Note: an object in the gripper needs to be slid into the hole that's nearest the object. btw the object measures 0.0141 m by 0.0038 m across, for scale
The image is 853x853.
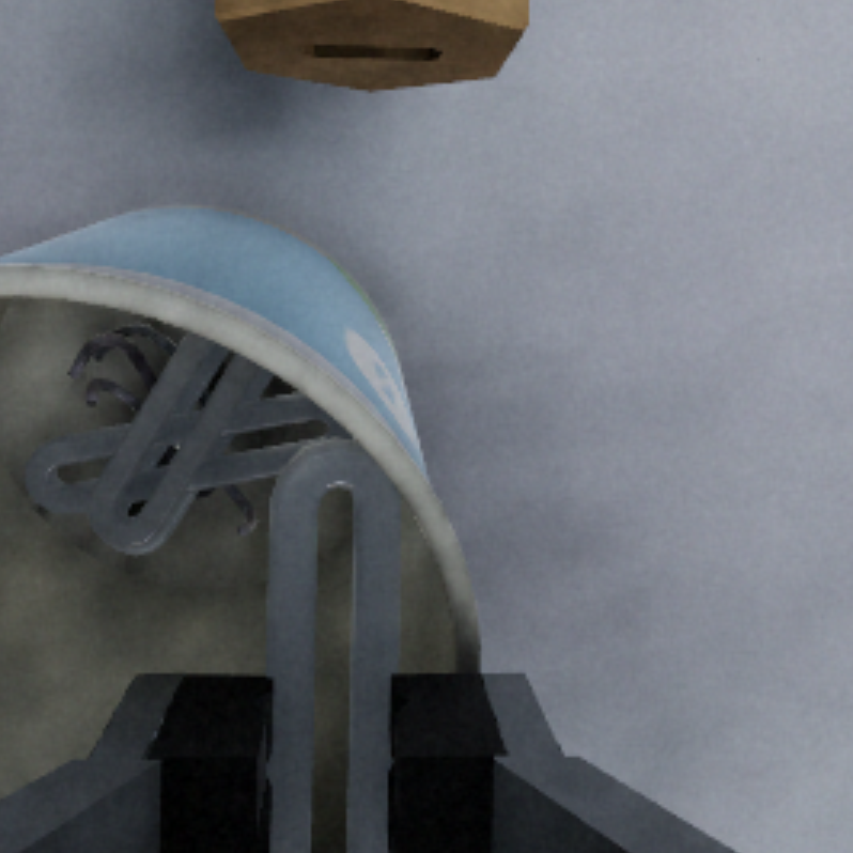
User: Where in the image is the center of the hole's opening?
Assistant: (371, 52)

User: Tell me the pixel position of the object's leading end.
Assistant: (337, 439)

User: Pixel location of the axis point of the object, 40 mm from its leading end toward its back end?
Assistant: (329, 814)

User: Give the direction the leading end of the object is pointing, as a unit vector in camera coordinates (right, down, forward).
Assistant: [0.02, -1.00, 0.02]

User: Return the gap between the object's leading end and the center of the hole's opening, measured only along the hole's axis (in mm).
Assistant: 41.7 mm

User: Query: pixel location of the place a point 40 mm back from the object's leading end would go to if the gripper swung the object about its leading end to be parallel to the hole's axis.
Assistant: (328, 811)

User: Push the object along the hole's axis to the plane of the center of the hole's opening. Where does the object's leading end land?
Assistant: (347, 53)

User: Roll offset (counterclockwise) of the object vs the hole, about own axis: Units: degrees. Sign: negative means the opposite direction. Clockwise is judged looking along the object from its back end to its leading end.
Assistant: -13

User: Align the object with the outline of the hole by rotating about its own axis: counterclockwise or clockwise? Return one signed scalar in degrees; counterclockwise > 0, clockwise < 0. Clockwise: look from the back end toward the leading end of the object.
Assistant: 13

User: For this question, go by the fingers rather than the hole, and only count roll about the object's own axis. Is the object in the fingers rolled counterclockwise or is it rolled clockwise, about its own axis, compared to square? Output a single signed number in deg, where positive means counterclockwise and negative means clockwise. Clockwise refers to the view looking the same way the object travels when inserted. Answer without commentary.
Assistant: -11

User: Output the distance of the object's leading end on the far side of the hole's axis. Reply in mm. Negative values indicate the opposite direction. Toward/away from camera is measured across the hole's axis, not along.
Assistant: 0.7

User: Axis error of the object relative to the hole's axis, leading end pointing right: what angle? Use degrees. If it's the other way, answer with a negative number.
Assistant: 0

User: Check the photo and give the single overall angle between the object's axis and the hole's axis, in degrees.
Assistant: 1°
